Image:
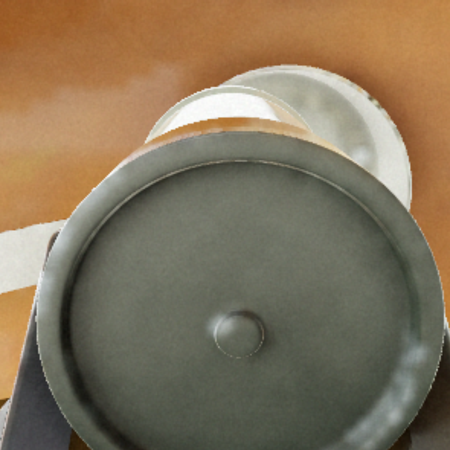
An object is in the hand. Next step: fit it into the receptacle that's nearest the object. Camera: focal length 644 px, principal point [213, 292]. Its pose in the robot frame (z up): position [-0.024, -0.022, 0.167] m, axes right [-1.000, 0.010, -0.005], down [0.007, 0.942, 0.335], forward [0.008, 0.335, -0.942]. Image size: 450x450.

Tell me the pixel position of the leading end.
[230, 182]
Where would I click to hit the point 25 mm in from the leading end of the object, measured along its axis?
[232, 212]
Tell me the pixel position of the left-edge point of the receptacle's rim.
[160, 199]
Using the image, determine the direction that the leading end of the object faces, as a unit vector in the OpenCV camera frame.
[0.02, -0.34, 0.94]
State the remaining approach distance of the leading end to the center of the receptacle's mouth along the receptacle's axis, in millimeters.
Can't tell exactly from nearly end-on: about 10 to 25 mm. A look from the side would settle it.
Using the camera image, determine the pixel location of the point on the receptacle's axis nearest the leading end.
[295, 222]
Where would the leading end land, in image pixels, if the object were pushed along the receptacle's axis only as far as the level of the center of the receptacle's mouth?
[228, 164]
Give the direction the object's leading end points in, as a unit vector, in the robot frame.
[-0.01, 0.00, -1.00]
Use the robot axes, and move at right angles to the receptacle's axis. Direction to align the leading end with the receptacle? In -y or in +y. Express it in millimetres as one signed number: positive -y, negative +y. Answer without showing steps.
-7
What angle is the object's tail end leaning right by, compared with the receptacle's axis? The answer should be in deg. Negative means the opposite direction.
-1
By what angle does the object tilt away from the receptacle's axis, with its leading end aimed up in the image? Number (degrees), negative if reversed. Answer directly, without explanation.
0
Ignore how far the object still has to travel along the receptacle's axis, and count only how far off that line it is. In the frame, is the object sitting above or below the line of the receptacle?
Above
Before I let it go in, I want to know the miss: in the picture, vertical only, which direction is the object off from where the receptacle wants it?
Up
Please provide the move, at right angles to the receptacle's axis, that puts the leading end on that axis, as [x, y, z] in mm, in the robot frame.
[-11.8, 7.5, 0.0]
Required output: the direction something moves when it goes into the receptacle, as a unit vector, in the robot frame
[0.00, 0.00, -1.00]
